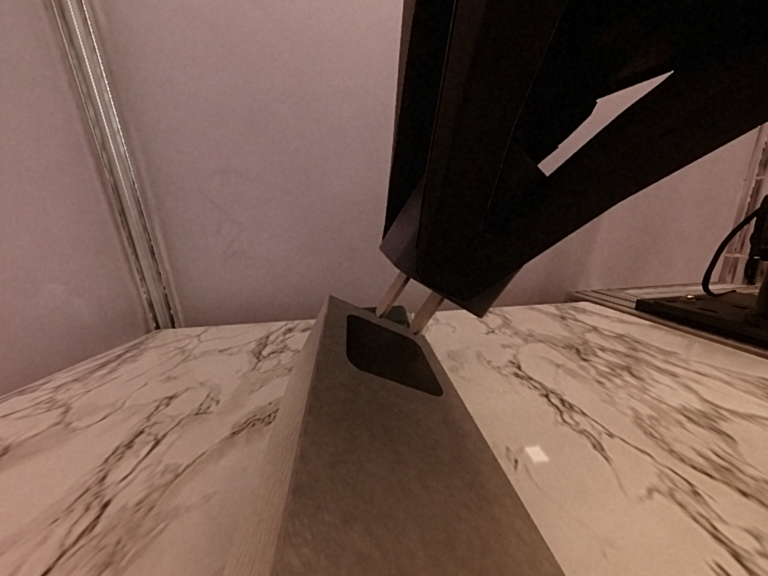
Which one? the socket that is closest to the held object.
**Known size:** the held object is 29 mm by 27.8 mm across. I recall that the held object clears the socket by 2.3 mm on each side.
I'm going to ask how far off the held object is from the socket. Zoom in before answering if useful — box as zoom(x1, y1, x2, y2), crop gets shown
zoom(290, 230, 540, 480)
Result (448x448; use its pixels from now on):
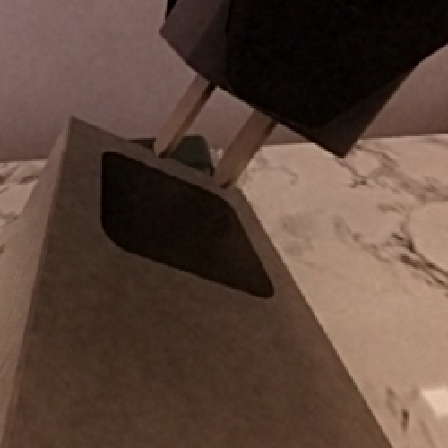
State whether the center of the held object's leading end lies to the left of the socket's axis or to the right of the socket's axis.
left
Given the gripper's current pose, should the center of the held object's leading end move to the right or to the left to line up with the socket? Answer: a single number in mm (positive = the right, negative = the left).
3.1
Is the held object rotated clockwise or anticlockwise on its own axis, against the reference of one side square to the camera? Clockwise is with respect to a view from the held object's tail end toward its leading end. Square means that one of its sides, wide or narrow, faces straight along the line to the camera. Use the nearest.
anticlockwise
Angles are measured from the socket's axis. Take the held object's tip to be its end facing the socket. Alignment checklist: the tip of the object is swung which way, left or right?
left
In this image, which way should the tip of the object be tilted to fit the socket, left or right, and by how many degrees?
Right, 3 degrees
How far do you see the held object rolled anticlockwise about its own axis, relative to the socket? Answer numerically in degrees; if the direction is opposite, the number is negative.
3
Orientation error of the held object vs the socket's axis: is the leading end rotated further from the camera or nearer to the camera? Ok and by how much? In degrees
2° nearer
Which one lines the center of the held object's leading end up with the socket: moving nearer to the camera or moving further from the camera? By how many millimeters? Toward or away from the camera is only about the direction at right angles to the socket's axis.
7.5 mm further
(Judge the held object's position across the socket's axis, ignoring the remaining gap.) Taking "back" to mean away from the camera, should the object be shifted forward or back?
back
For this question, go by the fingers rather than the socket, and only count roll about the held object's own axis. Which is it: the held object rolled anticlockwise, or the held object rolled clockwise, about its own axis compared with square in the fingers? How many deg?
1° anticlockwise
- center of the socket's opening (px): (180, 215)
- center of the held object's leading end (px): (189, 168)
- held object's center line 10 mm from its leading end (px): (222, 120)
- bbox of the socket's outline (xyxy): [100, 145, 283, 305]
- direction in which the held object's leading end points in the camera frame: [-0.53, 0.82, 0.20]
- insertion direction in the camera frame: [-0.48, 0.85, 0.23]
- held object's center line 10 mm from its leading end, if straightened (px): (219, 119)
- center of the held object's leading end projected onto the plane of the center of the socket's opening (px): (156, 222)
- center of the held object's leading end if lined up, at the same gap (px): (211, 166)
